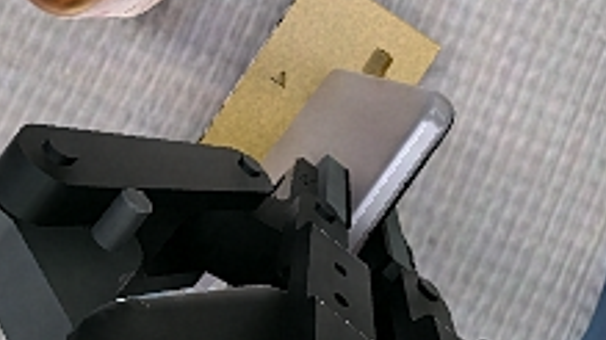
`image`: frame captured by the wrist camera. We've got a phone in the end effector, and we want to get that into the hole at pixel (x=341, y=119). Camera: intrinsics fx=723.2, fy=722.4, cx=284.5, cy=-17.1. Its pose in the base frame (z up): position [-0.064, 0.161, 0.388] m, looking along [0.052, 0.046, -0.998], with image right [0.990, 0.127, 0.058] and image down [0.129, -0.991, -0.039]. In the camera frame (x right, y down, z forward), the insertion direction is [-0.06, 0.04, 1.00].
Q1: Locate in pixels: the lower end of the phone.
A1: (288, 139)

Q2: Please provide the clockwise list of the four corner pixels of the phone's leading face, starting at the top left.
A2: (328, 72), (341, 82), (248, 207), (234, 197)

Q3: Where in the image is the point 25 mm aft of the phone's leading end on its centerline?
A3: (294, 147)

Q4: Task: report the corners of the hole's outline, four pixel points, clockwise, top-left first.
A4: (377, 45), (395, 57), (305, 194), (286, 182)

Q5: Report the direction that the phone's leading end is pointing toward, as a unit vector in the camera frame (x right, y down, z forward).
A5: [-0.08, 0.08, 0.99]

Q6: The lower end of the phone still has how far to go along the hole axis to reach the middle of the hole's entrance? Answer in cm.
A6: Hard to tell from nearly end-on: about 1.4 to 5.1 cm. A look from the side would help.

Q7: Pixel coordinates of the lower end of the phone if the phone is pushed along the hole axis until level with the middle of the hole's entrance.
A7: (285, 129)

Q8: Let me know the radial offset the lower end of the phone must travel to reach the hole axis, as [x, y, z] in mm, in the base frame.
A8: [26.5, 7.7, 0.0]

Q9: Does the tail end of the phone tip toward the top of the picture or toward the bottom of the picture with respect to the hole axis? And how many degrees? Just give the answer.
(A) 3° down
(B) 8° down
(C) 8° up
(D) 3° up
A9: D

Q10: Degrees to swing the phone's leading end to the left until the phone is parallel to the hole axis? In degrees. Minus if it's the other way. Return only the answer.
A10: -1

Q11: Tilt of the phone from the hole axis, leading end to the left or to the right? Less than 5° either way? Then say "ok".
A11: ok

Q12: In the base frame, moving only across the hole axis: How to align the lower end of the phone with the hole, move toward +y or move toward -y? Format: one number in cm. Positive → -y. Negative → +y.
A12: -0.8

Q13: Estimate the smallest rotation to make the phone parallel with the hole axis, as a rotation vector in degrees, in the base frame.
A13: [3, -1, 0]

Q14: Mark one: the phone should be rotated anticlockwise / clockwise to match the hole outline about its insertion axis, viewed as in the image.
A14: anticlockwise

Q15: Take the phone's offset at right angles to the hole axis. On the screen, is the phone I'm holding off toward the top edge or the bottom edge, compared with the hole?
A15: bottom
